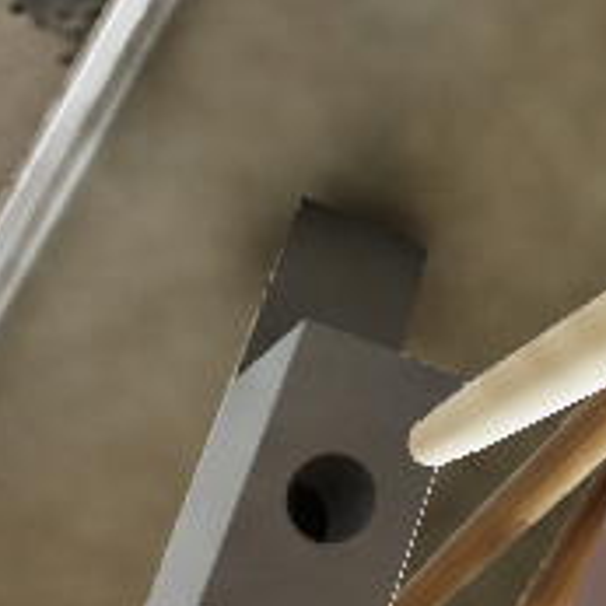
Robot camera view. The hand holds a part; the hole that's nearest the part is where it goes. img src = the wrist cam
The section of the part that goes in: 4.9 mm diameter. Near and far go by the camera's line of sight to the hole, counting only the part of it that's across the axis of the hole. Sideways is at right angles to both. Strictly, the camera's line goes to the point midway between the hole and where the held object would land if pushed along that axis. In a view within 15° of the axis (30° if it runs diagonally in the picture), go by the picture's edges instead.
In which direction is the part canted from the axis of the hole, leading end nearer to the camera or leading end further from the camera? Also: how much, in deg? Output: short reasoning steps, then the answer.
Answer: If it were straight, the part would be seen about 18° from end-on
It's seen about 17° from end-on
Its rear end leans 18 - 17 = 1° nearer to the camera, so its leading end points further from the camera
So: 1° further

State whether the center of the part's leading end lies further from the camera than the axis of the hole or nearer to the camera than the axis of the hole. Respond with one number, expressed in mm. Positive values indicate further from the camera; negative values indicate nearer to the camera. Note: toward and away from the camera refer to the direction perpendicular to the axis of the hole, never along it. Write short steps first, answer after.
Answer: Leading end at (428, 444), hole at (331, 498)
Gap along the axis ≈ 20.7 mm
Pushed straight in, it lands at (363, 480)
Its miss has a component of 35.8 px further from the camera
Scale that way ≈ 11.35 px/mm
Offset = 35.8 / 11.35 = 3.2 mm
So: 3.2

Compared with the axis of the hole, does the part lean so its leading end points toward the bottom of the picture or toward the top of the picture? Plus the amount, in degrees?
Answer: 1° down

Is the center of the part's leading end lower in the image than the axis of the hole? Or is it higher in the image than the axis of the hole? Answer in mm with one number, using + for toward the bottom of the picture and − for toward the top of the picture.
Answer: 0.0
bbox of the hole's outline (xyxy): [286, 453, 376, 543]
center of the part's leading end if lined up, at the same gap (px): (395, 463)
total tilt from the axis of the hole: 1°
